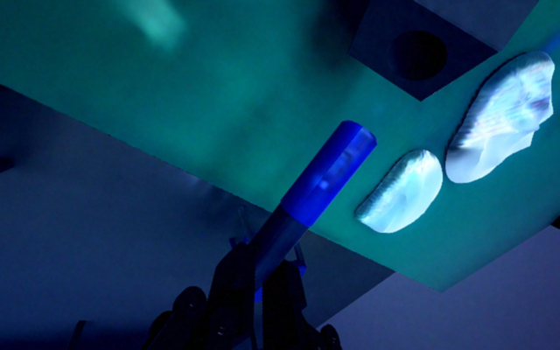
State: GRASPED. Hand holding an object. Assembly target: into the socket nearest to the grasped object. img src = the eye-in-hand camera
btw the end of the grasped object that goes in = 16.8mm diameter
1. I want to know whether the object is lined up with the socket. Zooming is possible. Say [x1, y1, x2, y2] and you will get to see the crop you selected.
[210, 0, 480, 270]
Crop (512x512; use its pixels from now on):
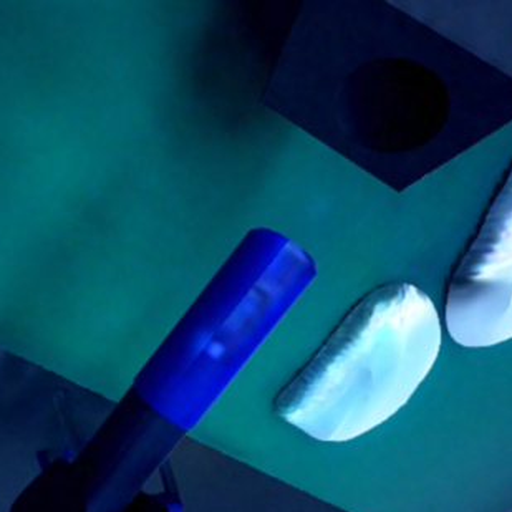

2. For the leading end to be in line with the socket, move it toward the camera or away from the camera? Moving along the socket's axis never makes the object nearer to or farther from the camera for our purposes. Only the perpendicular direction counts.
Toward

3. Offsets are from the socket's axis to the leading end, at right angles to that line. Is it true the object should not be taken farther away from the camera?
Yes

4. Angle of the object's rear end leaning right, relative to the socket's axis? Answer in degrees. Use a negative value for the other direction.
-1

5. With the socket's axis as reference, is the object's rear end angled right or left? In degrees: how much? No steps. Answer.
Left, 1°

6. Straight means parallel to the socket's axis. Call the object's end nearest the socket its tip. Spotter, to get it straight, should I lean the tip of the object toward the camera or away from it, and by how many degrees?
Away from the camera, 10°

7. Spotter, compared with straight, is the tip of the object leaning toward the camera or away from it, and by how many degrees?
Toward the camera, 10°
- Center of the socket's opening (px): [385, 110]
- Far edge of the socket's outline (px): [359, 145]
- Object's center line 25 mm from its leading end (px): [210, 342]
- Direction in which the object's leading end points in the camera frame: [0.58, -0.79, -0.18]
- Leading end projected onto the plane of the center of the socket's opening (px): [375, 128]
